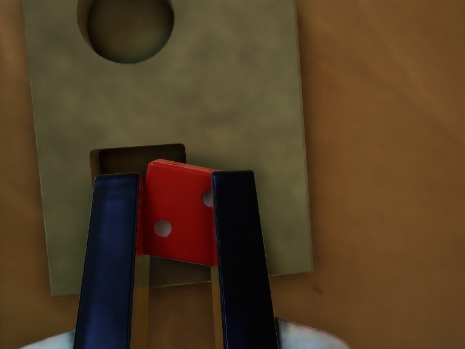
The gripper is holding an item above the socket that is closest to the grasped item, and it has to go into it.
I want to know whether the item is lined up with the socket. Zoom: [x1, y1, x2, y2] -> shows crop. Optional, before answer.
[70, 69, 350, 349]
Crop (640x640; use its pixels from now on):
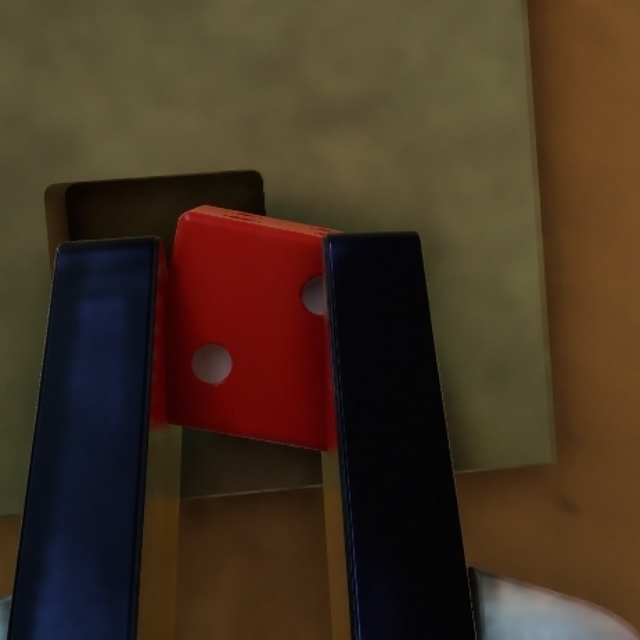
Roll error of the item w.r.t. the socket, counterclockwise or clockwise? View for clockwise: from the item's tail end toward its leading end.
clockwise
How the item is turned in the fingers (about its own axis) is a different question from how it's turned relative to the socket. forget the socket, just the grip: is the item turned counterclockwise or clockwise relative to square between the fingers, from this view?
clockwise
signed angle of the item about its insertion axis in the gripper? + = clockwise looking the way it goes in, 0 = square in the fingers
+12°
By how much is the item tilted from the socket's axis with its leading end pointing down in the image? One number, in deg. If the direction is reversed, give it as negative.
-1
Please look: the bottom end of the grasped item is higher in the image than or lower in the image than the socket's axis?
lower
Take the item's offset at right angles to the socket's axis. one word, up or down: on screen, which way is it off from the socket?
down
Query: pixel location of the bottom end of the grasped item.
(269, 308)
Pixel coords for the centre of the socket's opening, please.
(162, 284)
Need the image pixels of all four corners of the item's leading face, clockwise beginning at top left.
(197, 202), (375, 237), (340, 411), (163, 379)
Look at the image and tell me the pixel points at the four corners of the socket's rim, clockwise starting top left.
(42, 184), (261, 168), (279, 381), (62, 400)
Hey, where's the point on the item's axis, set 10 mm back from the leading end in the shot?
(267, 325)
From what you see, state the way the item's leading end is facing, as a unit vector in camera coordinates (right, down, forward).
[-0.08, -0.06, 0.99]
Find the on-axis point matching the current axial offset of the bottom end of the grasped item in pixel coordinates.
(158, 287)
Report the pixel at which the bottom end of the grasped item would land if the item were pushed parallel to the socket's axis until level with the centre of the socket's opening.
(270, 304)
